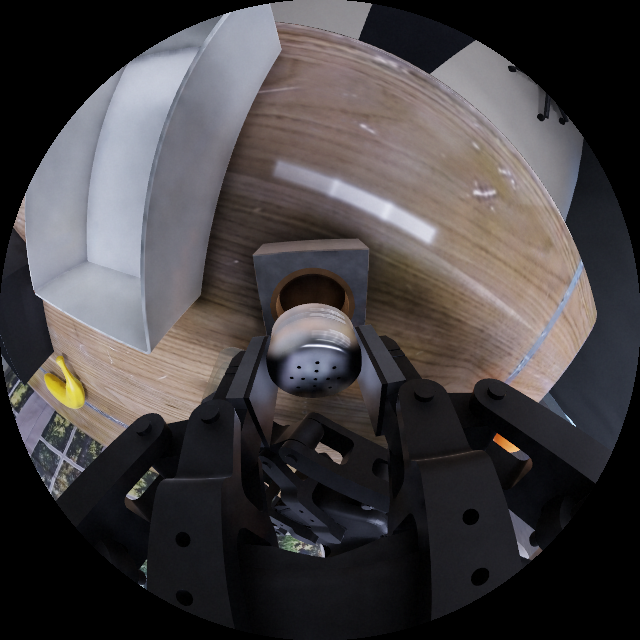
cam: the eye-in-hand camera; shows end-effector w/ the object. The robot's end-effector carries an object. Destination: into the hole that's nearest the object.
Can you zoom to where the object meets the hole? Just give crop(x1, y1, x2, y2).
crop(240, 200, 420, 380)
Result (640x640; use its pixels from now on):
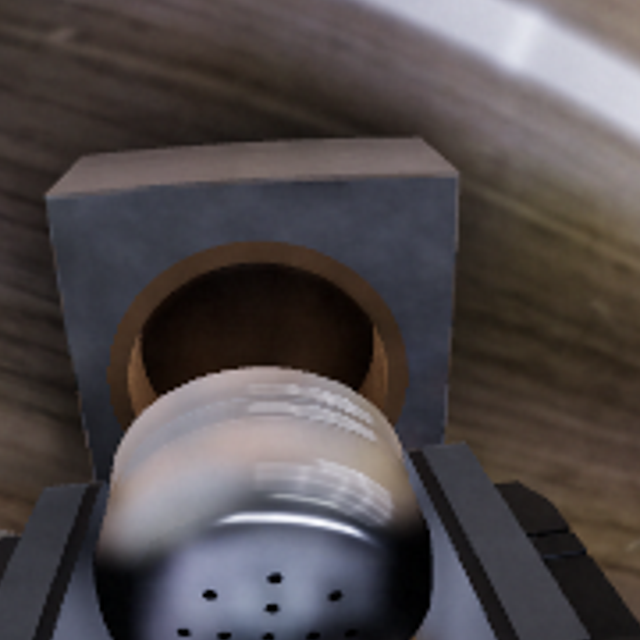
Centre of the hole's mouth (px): (258, 385)
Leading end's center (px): (259, 489)
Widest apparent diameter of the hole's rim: 258 px
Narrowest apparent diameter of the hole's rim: 228 px
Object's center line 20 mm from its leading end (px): (268, 631)
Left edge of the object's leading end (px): (113, 495)
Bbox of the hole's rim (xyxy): [129, 262, 387, 491]
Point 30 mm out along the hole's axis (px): (262, 522)
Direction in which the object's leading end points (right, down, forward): [-0.07, -0.62, 0.79]
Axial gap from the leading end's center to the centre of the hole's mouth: 21.9 mm
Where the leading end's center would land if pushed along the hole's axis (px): (257, 396)
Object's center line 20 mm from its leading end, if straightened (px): (263, 614)
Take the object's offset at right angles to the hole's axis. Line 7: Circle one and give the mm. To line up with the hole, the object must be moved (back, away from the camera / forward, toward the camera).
Forward, toward the camera, 1.7 mm
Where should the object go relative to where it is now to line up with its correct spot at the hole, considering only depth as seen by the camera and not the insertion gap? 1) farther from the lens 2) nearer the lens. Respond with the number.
2
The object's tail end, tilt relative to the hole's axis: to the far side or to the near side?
Far side
